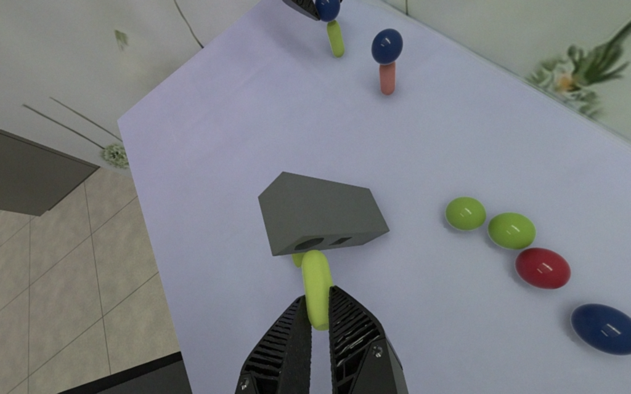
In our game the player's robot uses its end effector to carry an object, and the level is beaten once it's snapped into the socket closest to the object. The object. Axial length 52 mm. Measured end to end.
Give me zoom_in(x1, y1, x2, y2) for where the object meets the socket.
zoom_in(260, 230, 420, 390)
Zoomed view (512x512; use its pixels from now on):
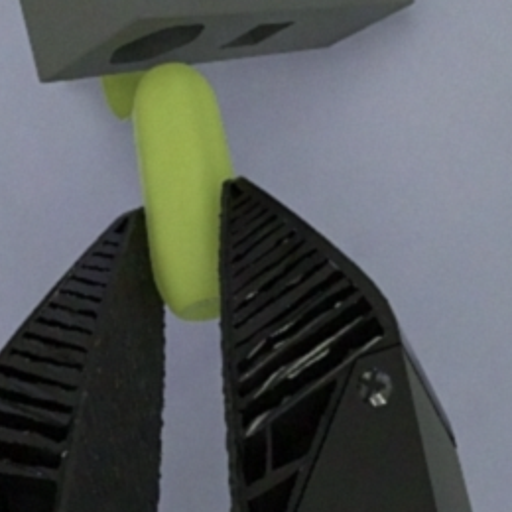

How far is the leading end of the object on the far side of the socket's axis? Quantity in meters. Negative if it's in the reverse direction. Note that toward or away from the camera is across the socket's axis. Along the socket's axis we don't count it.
0.0001

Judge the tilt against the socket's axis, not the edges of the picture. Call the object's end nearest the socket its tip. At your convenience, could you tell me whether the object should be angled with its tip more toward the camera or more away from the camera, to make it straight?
Toward

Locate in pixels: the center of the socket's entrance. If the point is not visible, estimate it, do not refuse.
(156, 44)

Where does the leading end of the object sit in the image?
(168, 77)

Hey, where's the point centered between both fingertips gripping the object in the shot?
(193, 203)

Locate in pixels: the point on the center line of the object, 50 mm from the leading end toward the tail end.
(208, 297)

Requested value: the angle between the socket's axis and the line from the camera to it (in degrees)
76 degrees

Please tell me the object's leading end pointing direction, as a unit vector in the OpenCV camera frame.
[-0.16, -0.67, 0.72]

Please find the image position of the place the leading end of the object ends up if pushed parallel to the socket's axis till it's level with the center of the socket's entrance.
(157, 44)
